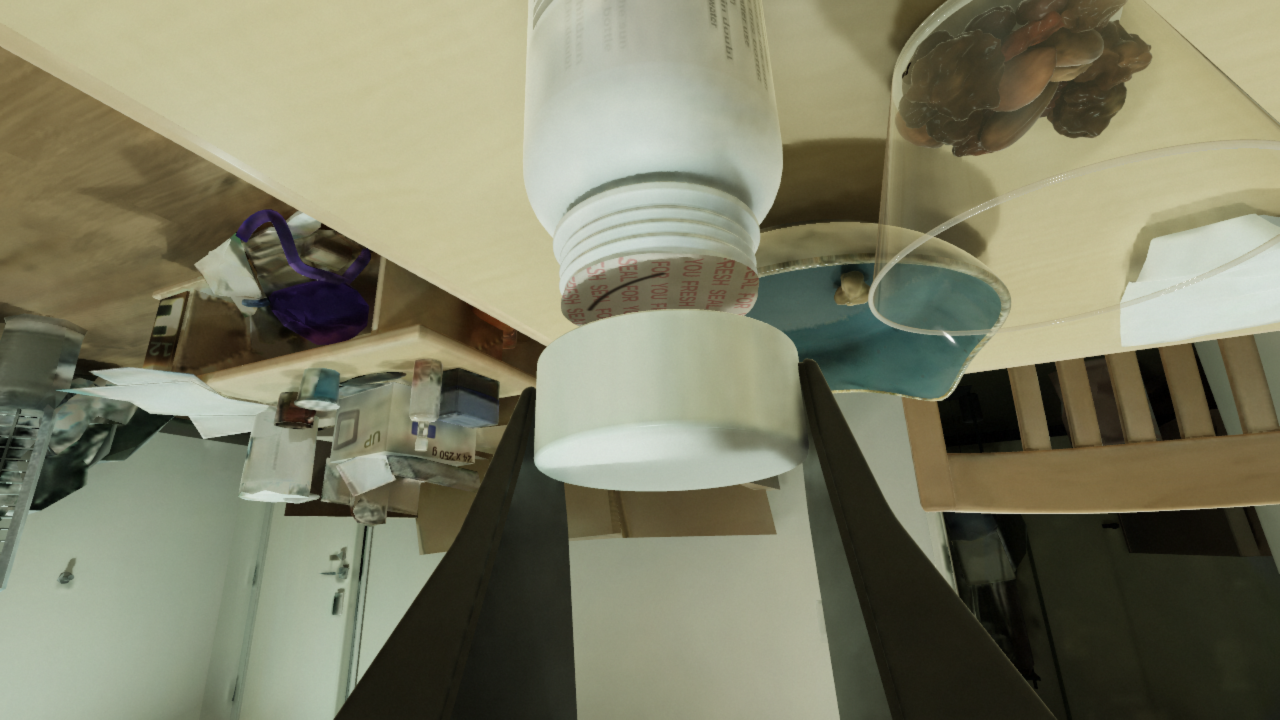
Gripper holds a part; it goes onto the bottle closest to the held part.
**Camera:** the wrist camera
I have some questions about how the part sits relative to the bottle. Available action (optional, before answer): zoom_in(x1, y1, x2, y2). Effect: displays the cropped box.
zoom_in(520, 150, 910, 540)
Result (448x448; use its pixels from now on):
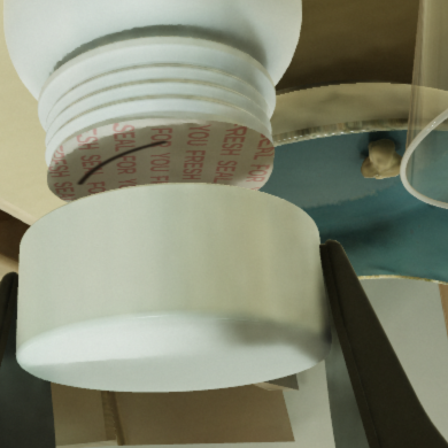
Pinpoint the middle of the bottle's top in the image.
x=162, y=178
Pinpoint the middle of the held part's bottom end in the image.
x=168, y=252
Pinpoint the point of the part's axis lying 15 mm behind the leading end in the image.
x=173, y=349
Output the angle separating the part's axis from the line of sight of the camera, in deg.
67.4°
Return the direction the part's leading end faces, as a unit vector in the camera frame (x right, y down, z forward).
[-0.03, -0.92, 0.40]
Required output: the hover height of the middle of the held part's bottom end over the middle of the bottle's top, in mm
13.0 mm
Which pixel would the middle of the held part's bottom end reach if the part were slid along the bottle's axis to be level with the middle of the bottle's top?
x=164, y=173
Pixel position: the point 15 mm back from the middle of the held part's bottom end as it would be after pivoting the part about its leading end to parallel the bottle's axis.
x=173, y=351
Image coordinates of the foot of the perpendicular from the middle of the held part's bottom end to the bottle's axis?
x=166, y=255
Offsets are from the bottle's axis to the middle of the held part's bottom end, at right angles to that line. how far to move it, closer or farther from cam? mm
farther, 1.7 mm
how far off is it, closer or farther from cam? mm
closer, 1.7 mm
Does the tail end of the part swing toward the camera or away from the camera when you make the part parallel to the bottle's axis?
Away
